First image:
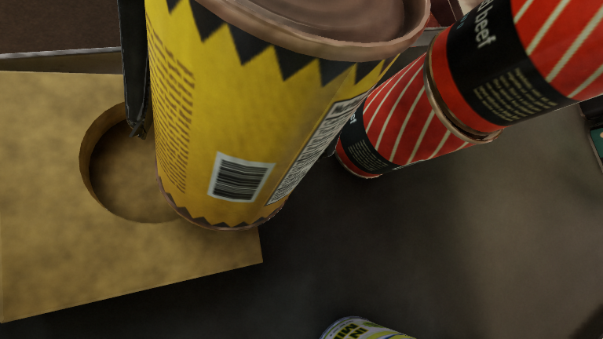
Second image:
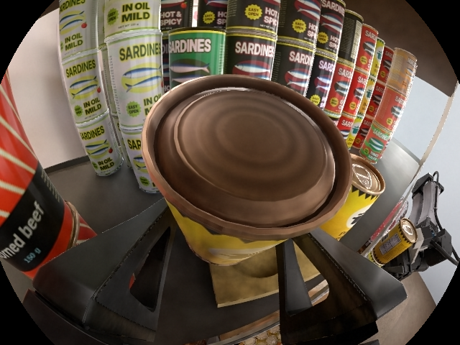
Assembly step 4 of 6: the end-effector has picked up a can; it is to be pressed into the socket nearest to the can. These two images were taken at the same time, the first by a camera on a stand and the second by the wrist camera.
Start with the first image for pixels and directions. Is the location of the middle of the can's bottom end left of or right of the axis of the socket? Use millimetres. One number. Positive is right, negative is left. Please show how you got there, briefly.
Bottom at (228, 167), socket at (156, 157)
Gap along the axis ≈ 17.7 mm
Pushed straight in, it lands at (220, 175)
Its miss has a component of 65.5 px right
Scale that way ≈ 2.42 px/mm
Offset = 65.5 / 2.42 = 27.1 mm
Answer: 27.1
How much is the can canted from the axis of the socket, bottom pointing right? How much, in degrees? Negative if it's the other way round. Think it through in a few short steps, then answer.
Bottom at (228, 167)
50 mm back along its center line: (256, 82)
If it were straight, that would be at (266, 125)
The difference has a component of 9.7 px left
At about 3.68 px/mm, that's 9.7 / 3.68 = 2.6 mm
Its back end leans asin(2.6 / 50) = 3° that way, so its bottom points right
Answer: 3
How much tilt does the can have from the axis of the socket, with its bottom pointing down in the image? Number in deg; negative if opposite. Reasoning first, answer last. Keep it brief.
Bottom at (228, 167)
50 mm back along its center line: (256, 82)
If it were straight, that would be at (266, 125)
The difference has a component of 44.1 px up in the image
At about 3.46 px/mm, that's 44.1 / 3.46 = 12.7 mm
Its back end leans asin(12.7 / 50) = 15° that way, so its bottom points down in the image
Answer: 15
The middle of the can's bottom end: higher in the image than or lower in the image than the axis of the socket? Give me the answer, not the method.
lower
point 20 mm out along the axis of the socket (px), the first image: (156, 144)
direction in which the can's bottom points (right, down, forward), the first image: [-0.34, 0.46, 0.82]
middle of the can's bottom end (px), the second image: (223, 226)
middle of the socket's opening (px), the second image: (258, 243)
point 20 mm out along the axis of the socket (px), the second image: (264, 231)
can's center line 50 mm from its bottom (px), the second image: (235, 192)
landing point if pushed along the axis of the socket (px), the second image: (222, 237)
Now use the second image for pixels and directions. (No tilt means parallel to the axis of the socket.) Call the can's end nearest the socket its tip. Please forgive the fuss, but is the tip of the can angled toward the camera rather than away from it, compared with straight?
No
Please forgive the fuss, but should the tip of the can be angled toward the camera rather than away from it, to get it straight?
Yes
